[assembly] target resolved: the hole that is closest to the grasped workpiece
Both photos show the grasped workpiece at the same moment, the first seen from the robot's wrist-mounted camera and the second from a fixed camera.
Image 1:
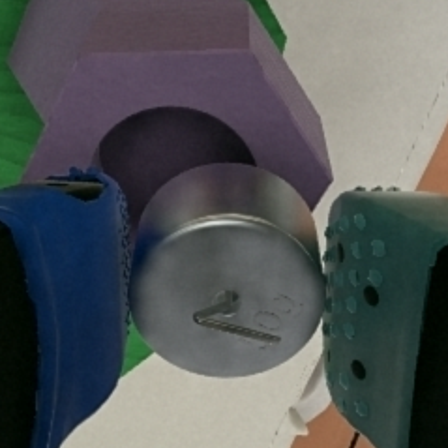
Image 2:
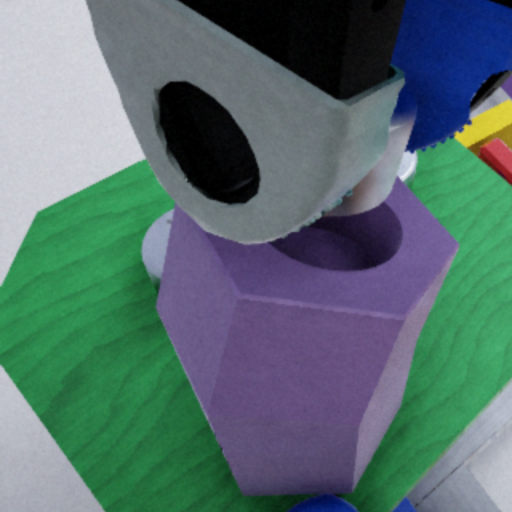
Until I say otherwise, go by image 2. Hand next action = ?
Shift the grasped workpiece 5.2 mm to the right and 6.4 mm away from the viewer. Then guide it straight in.
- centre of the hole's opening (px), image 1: (173, 186)
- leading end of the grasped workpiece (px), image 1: (227, 241)
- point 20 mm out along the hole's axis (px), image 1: (164, 254)
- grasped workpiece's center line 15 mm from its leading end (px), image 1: (227, 303)
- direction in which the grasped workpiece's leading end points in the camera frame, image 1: [-0.02, -0.49, 0.87]
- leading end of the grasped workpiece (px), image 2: (311, 168)
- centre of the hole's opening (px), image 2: (330, 219)
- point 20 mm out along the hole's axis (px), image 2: (363, 120)
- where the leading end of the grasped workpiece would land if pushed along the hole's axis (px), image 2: (291, 234)
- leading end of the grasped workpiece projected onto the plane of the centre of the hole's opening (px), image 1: (228, 198)

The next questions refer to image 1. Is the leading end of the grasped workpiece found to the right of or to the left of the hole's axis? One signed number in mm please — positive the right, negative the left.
8.2

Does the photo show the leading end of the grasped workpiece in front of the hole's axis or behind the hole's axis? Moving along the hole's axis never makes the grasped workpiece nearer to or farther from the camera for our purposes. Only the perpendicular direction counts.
behind

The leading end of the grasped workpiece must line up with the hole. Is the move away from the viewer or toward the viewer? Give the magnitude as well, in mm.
1.3 mm toward
